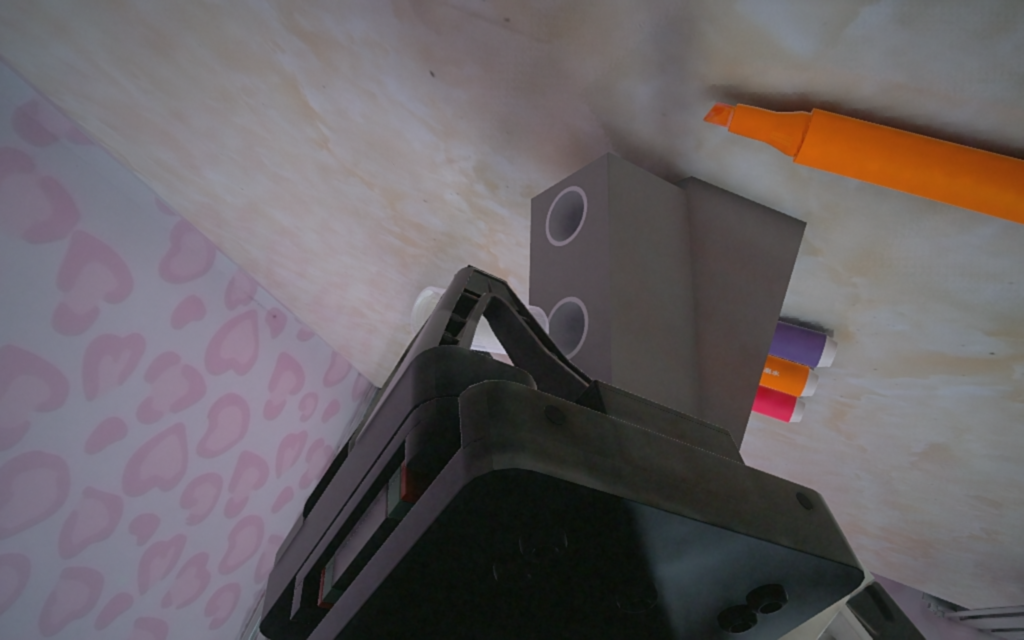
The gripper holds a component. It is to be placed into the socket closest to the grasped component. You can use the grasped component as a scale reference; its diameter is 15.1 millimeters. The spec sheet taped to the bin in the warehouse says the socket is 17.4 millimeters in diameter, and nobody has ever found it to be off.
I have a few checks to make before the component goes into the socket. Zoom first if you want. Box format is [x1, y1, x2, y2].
[350, 190, 610, 450]
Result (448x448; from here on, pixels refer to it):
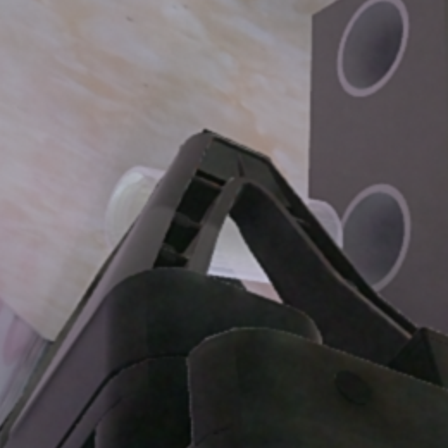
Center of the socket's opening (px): (371, 239)
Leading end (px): (313, 244)
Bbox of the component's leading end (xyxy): [285, 201, 343, 289]
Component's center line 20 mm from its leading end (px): (218, 229)
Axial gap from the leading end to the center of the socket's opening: 14 mm
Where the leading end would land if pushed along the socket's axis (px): (373, 260)
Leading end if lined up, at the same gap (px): (310, 222)
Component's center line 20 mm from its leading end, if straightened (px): (215, 218)
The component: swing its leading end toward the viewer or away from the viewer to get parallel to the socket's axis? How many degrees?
Toward, 4°
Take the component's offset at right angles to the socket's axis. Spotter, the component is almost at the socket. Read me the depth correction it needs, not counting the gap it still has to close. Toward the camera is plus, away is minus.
-2 mm
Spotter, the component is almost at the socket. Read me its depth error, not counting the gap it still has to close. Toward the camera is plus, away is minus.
+2 mm
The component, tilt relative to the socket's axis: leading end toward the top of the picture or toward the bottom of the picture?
Up
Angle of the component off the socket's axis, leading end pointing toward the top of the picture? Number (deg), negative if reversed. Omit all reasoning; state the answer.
4
